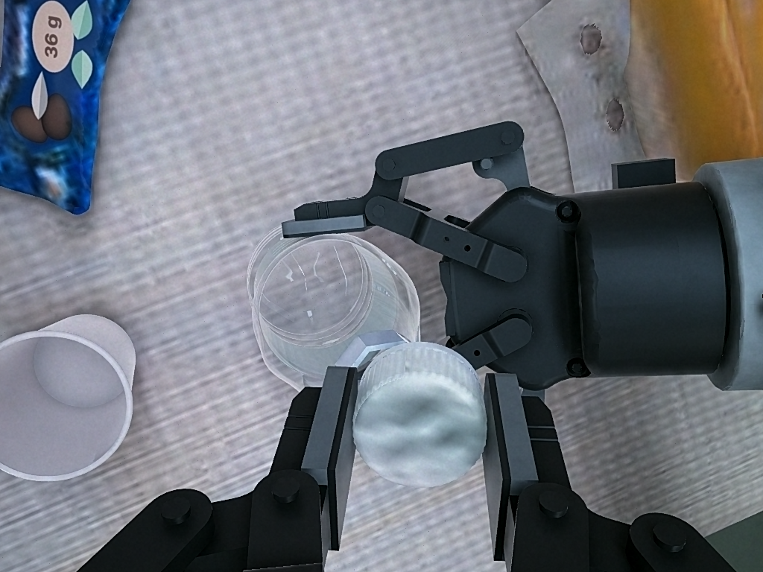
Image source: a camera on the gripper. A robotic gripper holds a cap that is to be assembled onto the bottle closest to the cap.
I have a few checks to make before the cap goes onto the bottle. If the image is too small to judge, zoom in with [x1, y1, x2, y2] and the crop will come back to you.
[270, 230, 510, 470]
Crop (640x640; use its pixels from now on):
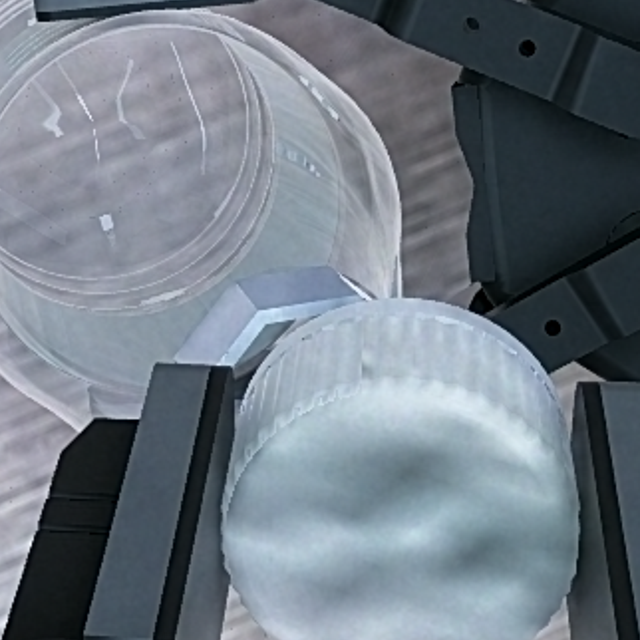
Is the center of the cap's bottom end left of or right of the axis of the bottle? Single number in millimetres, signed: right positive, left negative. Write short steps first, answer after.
Leading end at x=401, y=444, bottle at x=322, y=422
Gap along the axis ≈ 7.8 mm
Pushed straight on, it lands at x=379, y=420
Its miss has a component of 57.2 px right
Scale that way ≈ 9.84 px/mm
Offset = 57.2 / 9.84 = 5.8 mm
So: 5.8
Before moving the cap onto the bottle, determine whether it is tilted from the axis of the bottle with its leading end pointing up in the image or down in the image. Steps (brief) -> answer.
Leading end at x=401, y=444
10 mm back along its center line: x=400, y=503
If it were straight, that would be at x=432, y=480
The difference has a component of 23.3 px down in the image
At about 10.68 px/mm, that's 23.3 / 10.68 = 2.2 mm
Its back end leans asin(2.2 / 10) = 13° that way, so its leading end points up in the image
So: Up
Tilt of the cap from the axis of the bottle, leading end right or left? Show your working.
Leading end at x=401, y=444
10 mm back along its center line: x=400, y=503
If it were straight, that would be at x=432, y=480
The difference has a component of 30.0 px left
At about 10.76 px/mm, that's 30.0 / 10.76 = 2.8 mm
Its back end leans asin(2.8 / 10) = 16° that way, so its leading end points right
So: Right
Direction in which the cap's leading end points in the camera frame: [0.07, -0.37, 0.93]
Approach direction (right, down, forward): [-0.22, -0.16, 0.96]
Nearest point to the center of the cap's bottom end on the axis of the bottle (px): x=342, y=447
